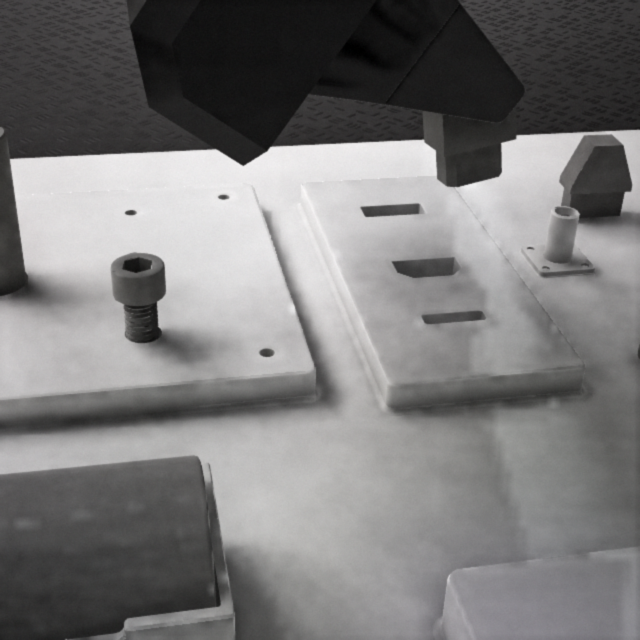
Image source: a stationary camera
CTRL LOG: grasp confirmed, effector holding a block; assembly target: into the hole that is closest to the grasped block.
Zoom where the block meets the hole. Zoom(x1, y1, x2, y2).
zoom(350, 60, 620, 330)
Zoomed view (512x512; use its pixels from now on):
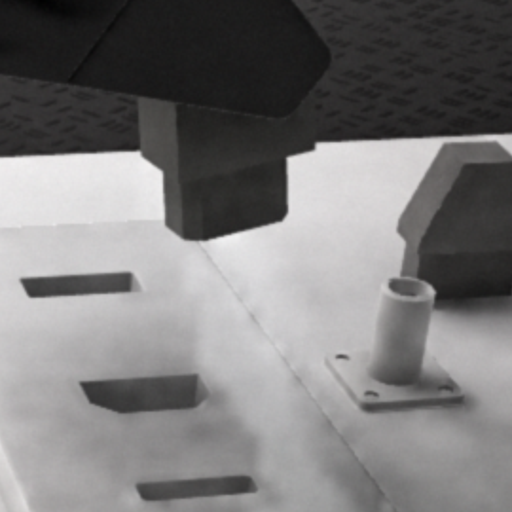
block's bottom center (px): (229, 221)
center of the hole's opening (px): (148, 393)
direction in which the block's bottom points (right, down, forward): [0.10, 0.85, 0.51]
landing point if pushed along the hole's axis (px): (209, 395)

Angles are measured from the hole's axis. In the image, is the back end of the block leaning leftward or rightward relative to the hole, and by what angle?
Leftward, 8°

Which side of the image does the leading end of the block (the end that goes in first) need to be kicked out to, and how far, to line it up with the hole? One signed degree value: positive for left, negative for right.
8°
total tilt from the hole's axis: 8 degrees
